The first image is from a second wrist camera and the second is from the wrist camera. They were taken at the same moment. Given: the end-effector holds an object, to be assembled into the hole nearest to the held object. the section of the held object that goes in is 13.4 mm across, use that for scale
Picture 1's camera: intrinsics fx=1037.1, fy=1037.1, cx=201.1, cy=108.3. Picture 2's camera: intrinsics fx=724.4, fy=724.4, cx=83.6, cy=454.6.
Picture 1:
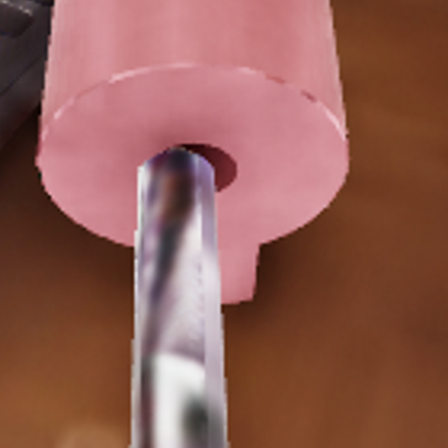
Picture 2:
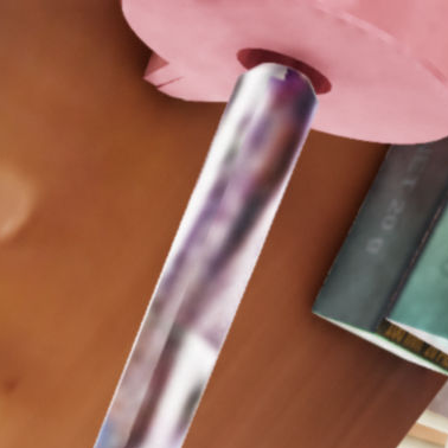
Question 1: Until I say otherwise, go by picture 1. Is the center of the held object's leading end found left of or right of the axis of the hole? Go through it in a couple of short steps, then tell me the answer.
Leading end at (176, 163), hole at (193, 171)
Gap along the axis ≈ 1.8 mm
Pushed straight in, it lands at (176, 155)
Its miss has a component of 16.8 px left
Scale that way ≈ 5.65 px/mm
Offset = 16.8 / 5.65 = 3.0 mm
Final answer: left
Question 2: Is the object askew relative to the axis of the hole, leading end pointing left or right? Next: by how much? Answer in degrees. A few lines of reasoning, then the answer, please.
Leading end at (176, 163)
30 mm back along its center line: (178, 315)
If it were straight, that would be at (175, 317)
The difference has a component of 2.6 px right
At about 6.45 px/mm, that's 2.6 / 6.45 = 0.4 mm
Its back end leans asin(0.4 / 30) = 1° that way, so its leading end points left
Final answer: 1 degree left
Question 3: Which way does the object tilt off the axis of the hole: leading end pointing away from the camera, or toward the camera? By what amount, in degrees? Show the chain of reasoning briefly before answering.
Leading end at (176, 163)
30 mm back along its center line: (178, 315)
If it were straight, that would be at (175, 317)
The difference has a component of 1.7 px toward the camera
At about 3.21 px/mm, that's 1.7 / 3.21 = 0.5 mm
Its back end leans asin(0.5 / 30) = 1° that way, so its leading end points away from the camera
Final answer: 1 degree away
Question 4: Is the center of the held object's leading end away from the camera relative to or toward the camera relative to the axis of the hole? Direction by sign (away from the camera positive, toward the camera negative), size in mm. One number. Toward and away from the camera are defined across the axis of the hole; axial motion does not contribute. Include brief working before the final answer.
Picture 1: leading end at (176, 163), hole at (193, 171)
Picture 2: leading end at (284, 74), hole at (283, 72)
Let g be the gap along the axis, d the offset away from picture 1's camera, and s the offset to the right in picture 1
s ≈ -3.0 mm
In picture 1 it looks -1.3 mm out along the axis: 0.8 g + 0.6 d + 0.01 s = -1.3
In picture 2 it looks 0.3 mm across the axis (right is positive): -0.6 d + 0.8 s = 0.3
Solving: g = 1.8 mm, d = -4.5 mm
Final answer: -4.5
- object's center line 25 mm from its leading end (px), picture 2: (219, 238)
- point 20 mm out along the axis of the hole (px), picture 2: (230, 198)
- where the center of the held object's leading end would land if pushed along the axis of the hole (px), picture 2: (289, 62)
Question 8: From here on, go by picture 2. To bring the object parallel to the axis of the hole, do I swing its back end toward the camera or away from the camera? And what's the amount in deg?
0 degrees
